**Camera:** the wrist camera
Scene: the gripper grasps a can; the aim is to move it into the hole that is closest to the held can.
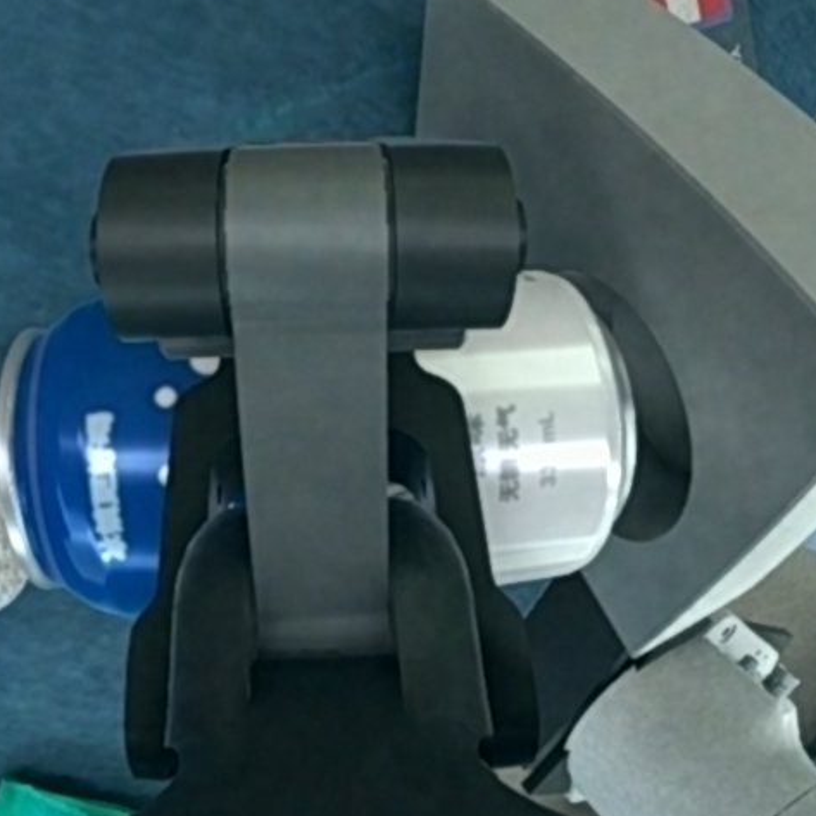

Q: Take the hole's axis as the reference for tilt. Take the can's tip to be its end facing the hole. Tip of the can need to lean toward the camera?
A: No

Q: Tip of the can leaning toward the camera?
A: Yes

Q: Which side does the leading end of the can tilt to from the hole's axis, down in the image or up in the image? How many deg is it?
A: 14.5° down

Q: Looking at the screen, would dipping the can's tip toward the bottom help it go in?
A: No

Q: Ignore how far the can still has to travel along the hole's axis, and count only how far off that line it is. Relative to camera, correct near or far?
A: Far

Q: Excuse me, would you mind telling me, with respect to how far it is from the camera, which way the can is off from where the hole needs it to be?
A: Too near the camera
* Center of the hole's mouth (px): (596, 410)
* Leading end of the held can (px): (583, 419)
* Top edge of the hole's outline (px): (543, 280)
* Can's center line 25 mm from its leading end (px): (474, 430)
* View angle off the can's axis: 65.9°
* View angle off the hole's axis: 59.4°
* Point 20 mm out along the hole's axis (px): (525, 438)
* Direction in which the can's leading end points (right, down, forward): [0.99, -0.06, 0.14]
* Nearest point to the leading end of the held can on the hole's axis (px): (560, 424)
